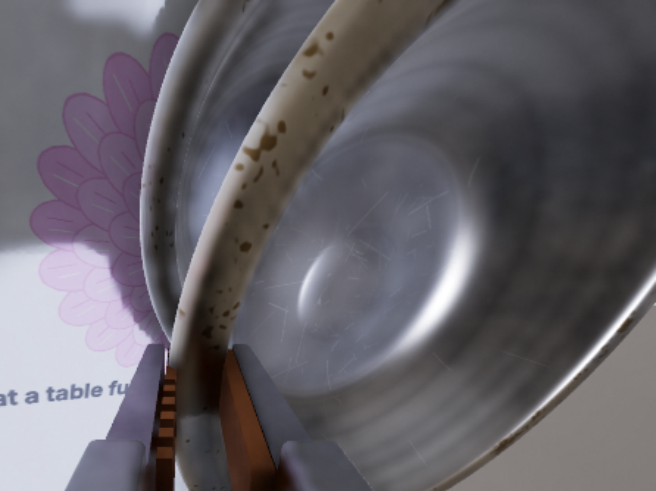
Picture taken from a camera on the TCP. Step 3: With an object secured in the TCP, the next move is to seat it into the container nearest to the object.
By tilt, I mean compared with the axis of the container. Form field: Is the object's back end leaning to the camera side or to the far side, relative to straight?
The back end leans 7° to the camera side.

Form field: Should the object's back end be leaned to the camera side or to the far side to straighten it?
The back end should be leaned 7° to the far side.

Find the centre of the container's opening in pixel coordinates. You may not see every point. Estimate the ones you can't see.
(347, 221)

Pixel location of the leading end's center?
(346, 289)

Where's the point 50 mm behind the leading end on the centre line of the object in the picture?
(469, 343)

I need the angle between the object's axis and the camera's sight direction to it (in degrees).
49°

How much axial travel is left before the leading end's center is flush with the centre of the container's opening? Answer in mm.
15.3 mm

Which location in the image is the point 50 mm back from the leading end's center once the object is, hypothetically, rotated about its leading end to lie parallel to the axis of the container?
(480, 344)
